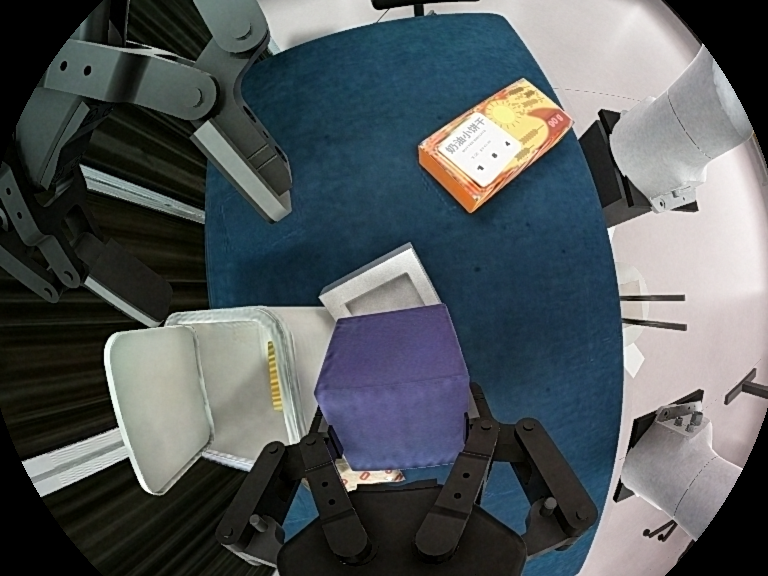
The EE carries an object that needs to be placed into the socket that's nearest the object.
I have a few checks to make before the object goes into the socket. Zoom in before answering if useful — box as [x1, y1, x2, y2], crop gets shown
[250, 160, 610, 520]
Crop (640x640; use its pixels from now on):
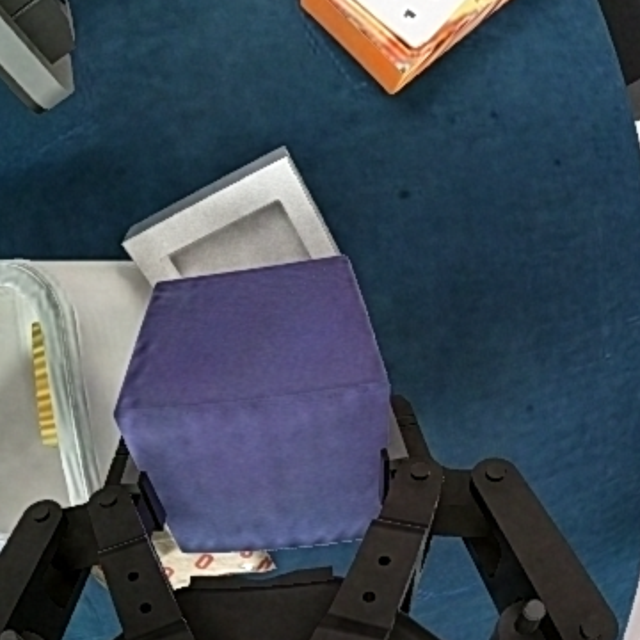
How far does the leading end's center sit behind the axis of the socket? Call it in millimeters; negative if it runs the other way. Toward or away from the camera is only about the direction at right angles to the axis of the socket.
-14.5
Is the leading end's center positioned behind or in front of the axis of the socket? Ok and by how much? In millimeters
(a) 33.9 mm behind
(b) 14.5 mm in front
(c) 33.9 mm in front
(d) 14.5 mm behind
b
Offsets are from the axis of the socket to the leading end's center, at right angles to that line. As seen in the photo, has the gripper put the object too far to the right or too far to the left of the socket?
It has put it too far to the right.
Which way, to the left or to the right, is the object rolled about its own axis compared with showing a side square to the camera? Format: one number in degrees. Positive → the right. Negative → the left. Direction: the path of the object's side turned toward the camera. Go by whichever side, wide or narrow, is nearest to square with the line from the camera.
-7
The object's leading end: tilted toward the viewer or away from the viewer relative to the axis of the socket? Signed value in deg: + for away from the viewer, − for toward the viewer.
-1
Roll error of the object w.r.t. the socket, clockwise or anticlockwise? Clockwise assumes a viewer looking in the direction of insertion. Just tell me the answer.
Clockwise
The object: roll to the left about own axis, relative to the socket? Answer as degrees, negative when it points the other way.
-19
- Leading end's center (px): (265, 346)
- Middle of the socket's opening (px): (251, 285)
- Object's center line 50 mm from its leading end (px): (267, 442)
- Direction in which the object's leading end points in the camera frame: [0.03, -0.40, 0.92]
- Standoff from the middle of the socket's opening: 74.9 mm
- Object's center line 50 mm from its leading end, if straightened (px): (268, 440)
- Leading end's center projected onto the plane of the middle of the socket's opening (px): (261, 260)
